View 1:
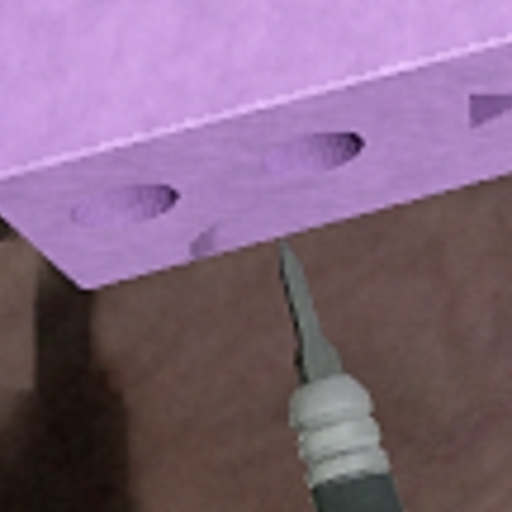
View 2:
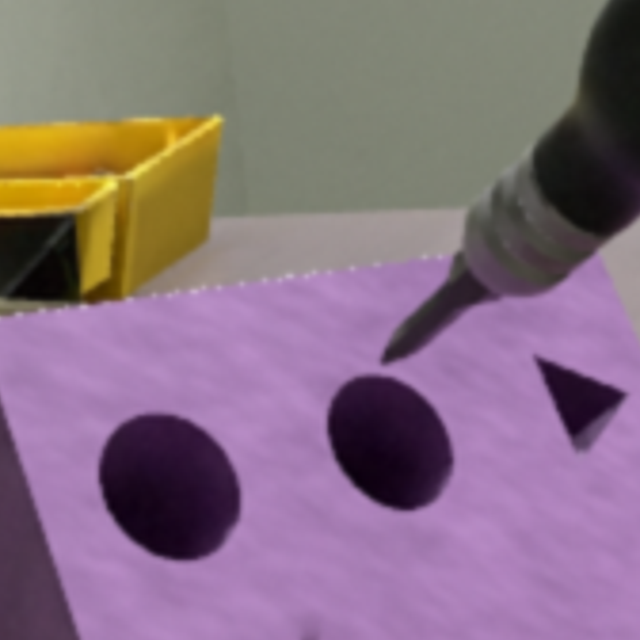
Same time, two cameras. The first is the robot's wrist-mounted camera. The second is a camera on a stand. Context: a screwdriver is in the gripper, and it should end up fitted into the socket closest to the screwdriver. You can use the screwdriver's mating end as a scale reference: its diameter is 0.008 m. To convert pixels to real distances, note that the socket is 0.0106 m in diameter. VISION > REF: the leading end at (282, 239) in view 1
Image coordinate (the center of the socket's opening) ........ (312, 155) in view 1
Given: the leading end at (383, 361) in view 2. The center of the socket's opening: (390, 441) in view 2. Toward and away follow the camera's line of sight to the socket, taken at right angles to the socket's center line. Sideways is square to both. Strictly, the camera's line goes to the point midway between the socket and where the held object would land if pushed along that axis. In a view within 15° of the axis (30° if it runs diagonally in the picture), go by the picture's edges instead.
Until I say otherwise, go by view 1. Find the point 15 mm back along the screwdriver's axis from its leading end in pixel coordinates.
(323, 386)
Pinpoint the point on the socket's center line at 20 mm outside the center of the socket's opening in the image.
(368, 343)
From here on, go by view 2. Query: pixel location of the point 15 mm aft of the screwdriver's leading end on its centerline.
(500, 256)
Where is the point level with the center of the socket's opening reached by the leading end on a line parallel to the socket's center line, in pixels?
(322, 416)
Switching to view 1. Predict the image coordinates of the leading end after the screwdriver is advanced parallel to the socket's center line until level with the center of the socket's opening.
(258, 158)
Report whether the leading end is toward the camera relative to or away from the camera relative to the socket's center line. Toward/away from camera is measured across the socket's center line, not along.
Toward
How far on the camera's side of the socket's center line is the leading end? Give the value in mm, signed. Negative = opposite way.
2.6
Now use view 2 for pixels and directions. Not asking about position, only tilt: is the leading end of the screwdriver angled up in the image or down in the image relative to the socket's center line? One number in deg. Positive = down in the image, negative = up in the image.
0
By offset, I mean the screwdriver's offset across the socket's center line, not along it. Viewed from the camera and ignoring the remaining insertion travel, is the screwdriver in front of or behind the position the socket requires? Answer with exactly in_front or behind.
in_front
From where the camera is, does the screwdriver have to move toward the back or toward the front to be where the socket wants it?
back
